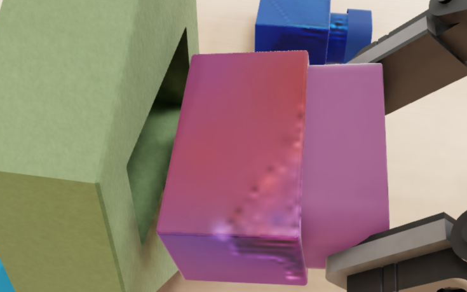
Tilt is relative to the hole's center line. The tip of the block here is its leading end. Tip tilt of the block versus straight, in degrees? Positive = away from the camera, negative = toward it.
+3.9°

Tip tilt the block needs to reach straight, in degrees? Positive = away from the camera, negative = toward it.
-3.9°

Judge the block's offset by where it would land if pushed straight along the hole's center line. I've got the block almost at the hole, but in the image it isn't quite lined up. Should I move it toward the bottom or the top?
top

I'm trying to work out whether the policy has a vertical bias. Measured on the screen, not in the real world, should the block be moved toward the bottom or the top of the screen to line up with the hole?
Top

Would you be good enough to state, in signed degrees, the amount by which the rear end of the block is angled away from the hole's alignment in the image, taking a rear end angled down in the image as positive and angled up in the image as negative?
-6.8°
